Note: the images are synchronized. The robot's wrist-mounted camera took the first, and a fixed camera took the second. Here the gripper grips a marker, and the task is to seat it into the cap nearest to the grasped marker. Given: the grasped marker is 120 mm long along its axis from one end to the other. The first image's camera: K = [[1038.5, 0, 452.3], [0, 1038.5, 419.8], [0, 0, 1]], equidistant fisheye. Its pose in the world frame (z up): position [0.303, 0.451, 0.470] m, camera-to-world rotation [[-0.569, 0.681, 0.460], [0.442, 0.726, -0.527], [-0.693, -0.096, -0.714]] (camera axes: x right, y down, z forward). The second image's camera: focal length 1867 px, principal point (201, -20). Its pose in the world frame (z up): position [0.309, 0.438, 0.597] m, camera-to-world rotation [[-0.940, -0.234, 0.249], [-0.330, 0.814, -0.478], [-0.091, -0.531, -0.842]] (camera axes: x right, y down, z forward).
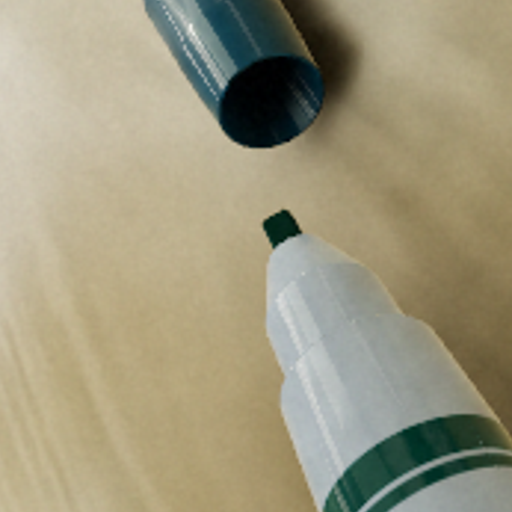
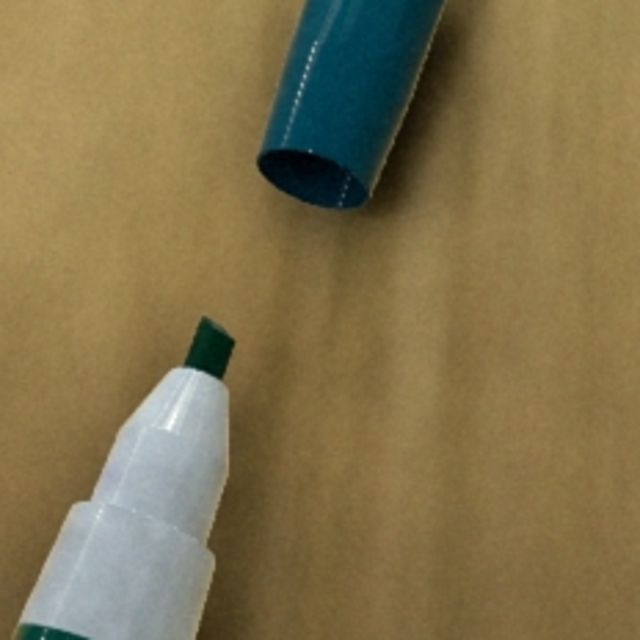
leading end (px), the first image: (277, 219)
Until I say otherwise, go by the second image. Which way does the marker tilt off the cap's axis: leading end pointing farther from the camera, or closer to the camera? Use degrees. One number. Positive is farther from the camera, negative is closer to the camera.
1
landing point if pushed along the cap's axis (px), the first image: (220, 114)
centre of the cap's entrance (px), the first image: (272, 102)
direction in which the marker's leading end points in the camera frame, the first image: [-0.43, -0.72, 0.54]
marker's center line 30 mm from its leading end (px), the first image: (387, 426)
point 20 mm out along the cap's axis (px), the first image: (330, 198)
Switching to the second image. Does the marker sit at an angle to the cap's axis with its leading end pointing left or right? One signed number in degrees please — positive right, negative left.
0
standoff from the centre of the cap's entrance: 21.3 mm
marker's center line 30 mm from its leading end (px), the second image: (120, 587)
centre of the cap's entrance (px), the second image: (312, 179)
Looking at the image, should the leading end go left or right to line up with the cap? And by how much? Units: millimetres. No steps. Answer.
right, 4.6 mm
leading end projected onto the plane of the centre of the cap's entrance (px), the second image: (280, 149)
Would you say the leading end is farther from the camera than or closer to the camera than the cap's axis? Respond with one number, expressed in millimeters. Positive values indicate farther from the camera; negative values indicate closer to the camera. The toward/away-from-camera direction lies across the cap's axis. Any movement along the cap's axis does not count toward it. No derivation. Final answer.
-4.6
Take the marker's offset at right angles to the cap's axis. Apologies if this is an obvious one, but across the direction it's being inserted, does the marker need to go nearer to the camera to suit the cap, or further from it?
further
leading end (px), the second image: (218, 318)
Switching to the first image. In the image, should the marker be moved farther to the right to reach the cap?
Yes
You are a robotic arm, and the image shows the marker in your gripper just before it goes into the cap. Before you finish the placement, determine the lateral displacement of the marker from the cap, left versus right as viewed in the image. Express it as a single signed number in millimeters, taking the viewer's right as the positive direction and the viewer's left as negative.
-6.0 mm
